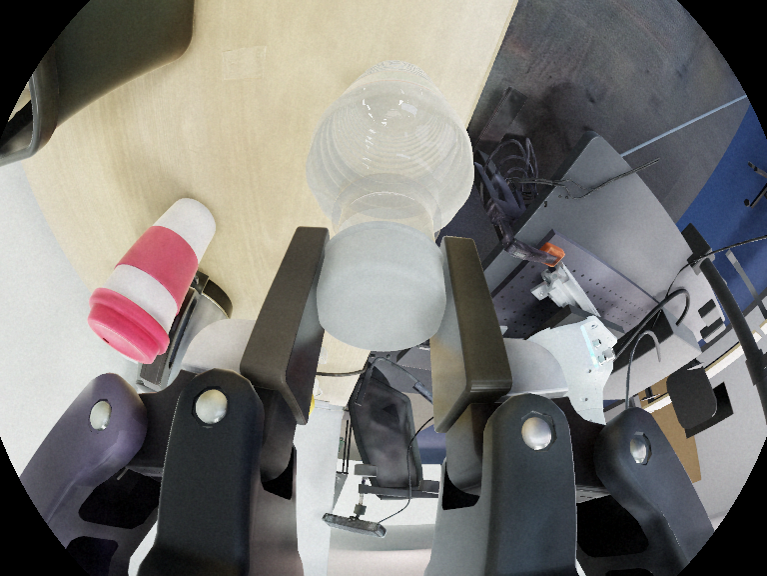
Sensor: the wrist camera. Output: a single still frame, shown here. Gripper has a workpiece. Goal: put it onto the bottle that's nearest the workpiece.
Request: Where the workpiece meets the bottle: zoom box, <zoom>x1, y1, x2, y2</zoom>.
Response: <zoom>280, 170, 500, 390</zoom>
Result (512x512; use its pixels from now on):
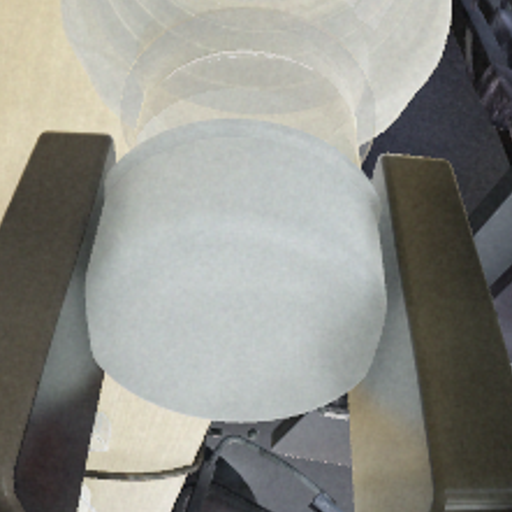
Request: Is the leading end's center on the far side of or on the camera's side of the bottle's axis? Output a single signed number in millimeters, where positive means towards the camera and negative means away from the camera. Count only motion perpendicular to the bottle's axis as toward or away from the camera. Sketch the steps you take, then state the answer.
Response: Leading end at [237, 245], bottle at [246, 144]
Gap along the axis ≈ 15.6 mm
Pushed straight on, it lands at [244, 145]
Its miss has a component of 0.3 px away from the camera
Scale that way ≈ 6.81 px/mm
Offset = 0.3 / 6.81 = 0.0 mm
Answer: 0.0
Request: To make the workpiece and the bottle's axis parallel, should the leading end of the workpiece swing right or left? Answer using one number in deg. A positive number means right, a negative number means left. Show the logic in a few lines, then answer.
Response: Leading end at [237, 245]
10 mm back along its center line: [232, 323]
If it were straight, that would be at [231, 329]
The difference has a component of 0.4 px right
At about 11.41 px/mm, that's 0.4 / 11.41 = 0.0 mm
Its tail end leans asin(0.0 / 10) = 0° that way
Answer: 0
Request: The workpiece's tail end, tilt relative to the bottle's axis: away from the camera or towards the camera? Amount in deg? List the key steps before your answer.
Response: If it were straight, the workpiece would be seen about 47° from end-on
It's seen about 43° from end-on
Its tail end leans 47 - 43 = 4° towards the camera, so its leading end points away from the camera
Answer: Towards, 4°
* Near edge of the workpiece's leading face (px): [245, 116]
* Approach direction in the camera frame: [0.05, -0.76, 0.64]
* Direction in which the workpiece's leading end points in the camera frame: [0.04, -0.71, 0.70]
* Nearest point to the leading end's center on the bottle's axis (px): [240, 245]
